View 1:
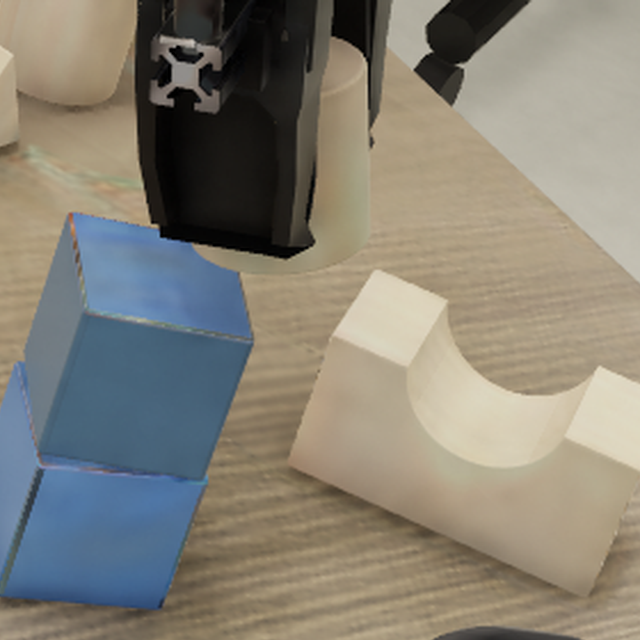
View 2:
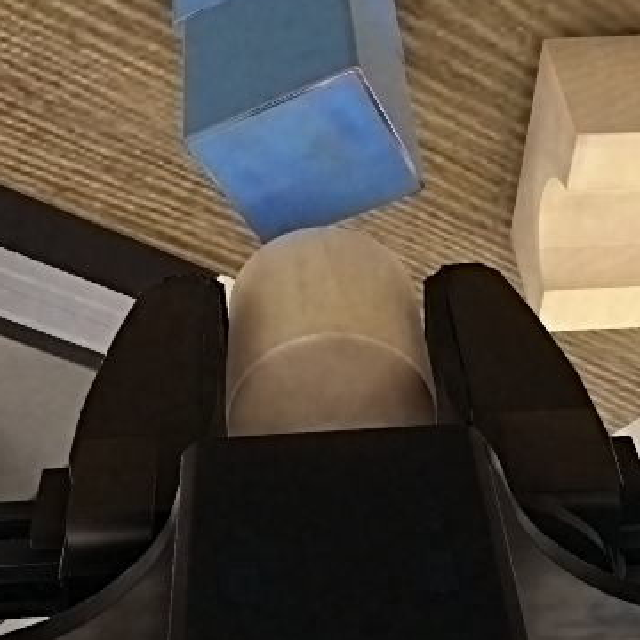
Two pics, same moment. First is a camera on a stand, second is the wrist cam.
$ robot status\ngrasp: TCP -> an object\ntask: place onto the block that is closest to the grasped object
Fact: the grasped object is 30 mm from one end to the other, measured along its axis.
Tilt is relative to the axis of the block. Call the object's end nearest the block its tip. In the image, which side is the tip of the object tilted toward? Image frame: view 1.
Right
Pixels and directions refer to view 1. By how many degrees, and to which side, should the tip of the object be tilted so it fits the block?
20° to the left
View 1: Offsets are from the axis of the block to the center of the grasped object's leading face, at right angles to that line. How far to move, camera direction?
1.3 mm away from the camera.
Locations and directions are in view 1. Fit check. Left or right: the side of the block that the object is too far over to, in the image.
Right
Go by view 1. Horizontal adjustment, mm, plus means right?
-16.2 mm
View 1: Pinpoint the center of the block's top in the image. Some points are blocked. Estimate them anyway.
x=160, y=274
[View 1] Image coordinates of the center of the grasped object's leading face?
x=280, y=234
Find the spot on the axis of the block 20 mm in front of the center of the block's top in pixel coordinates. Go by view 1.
x=195, y=173
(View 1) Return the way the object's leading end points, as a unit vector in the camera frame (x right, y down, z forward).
[0.05, 0.88, 0.48]
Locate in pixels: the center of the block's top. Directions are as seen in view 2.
x=308, y=165
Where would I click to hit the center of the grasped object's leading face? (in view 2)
x=322, y=307
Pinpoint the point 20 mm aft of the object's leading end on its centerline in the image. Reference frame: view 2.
x=328, y=382
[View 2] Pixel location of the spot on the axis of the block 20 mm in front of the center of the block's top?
x=317, y=264
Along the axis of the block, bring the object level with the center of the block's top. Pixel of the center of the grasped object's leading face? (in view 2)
x=315, y=234
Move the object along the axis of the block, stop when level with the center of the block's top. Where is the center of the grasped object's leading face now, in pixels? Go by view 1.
x=252, y=310
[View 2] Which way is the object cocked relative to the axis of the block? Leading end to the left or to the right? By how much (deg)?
0 degrees
